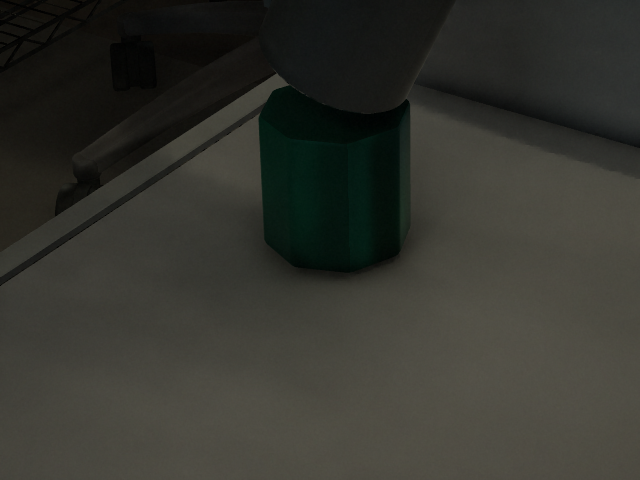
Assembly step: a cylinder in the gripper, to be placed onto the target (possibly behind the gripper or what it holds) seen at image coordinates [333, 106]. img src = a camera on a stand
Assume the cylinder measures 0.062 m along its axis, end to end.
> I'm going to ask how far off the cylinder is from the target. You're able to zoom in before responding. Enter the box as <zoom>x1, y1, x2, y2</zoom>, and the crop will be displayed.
<zoom>150, 0, 420, 270</zoom>
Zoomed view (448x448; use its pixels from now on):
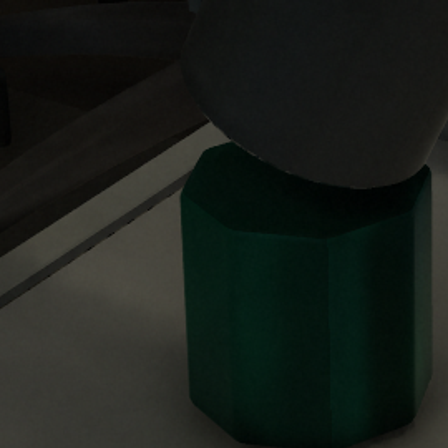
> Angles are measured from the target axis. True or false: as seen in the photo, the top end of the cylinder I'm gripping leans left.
False
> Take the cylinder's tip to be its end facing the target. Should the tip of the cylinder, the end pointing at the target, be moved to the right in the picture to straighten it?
Yes
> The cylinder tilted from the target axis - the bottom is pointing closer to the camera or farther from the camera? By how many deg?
8° farther
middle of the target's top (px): [305, 177]
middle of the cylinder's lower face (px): [304, 104]
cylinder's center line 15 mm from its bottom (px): [338, 30]
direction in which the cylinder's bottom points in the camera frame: [-0.36, 0.72, 0.59]
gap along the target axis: 13.0 mm
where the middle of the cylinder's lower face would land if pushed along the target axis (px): [306, 177]
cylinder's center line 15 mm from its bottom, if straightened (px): [302, 19]
